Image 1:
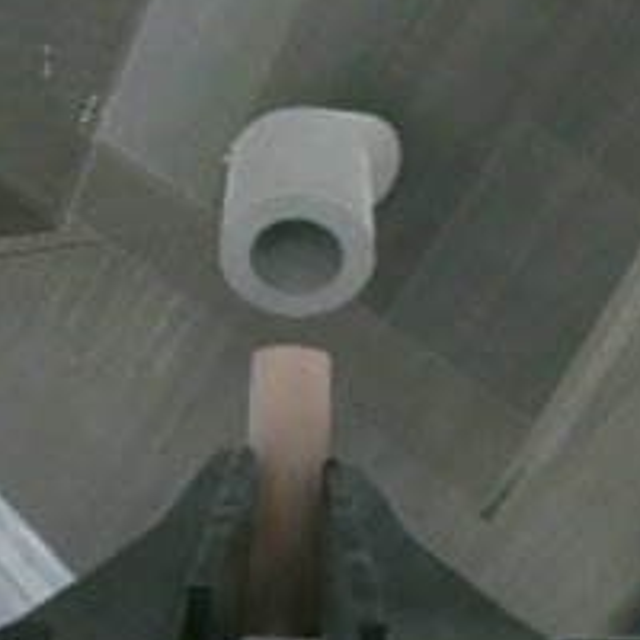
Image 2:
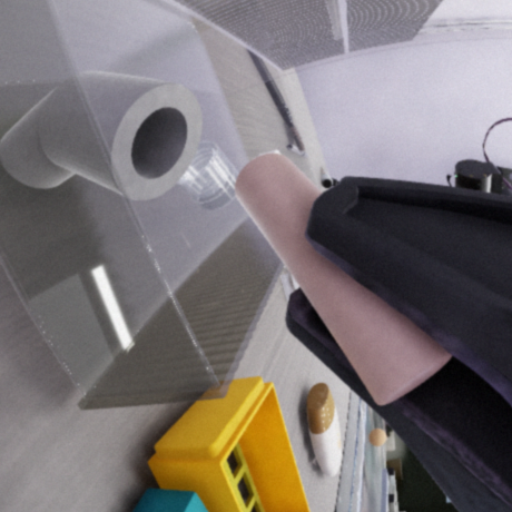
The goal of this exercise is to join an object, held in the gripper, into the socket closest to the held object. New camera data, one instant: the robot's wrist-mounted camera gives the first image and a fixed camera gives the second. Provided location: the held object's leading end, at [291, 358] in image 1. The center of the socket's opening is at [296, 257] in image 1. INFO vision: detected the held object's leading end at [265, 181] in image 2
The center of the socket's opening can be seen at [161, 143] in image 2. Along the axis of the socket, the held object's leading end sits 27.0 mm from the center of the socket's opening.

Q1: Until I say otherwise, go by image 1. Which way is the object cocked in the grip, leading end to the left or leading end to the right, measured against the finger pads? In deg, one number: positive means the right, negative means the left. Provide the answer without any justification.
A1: 0

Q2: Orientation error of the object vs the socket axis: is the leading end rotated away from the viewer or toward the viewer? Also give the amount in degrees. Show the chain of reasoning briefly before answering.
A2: If it were straight, the object would be seen about 43° from end-on
It's seen about 72° from end-on
Its back end leans 72 - 43 = 29° away from the viewer, so its leading end points toward the viewer
Answer: toward, 29 degrees

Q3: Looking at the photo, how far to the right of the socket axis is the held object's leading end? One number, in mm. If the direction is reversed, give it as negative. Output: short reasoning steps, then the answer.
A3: Leading end at [291, 358], socket at [296, 257]
Gap along the axis ≈ 27.0 mm
Pushed straight in, it lands at [294, 255]
Its miss has a component of 2.4 px to the left
Scale that way ≈ 5.59 px/mm
Offset = 2.4 / 5.59 = 0.4 mm
Answer: -0.4

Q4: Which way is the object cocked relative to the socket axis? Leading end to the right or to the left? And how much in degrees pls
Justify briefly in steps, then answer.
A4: Leading end at [291, 358]
30 mm back along its center line: [284, 547]
If it were straight, that would be at [287, 506]
The difference has a component of 1.9 px to the left
At about 6.96 px/mm, that's 1.9 / 6.96 = 0.3 mm
Its back end leans asin(0.3 / 30) = 1° that way, so its leading end points to the right
Answer: right, 1 degree
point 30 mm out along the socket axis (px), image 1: [293, 372]
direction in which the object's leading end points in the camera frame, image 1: [0.03, -0.96, 0.28]
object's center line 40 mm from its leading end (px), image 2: [400, 356]
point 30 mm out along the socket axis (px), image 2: [277, 189]
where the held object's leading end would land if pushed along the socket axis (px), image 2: [161, 141]

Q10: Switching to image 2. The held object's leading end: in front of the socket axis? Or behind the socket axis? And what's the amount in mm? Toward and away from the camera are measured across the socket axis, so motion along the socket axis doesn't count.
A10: 0.0 mm
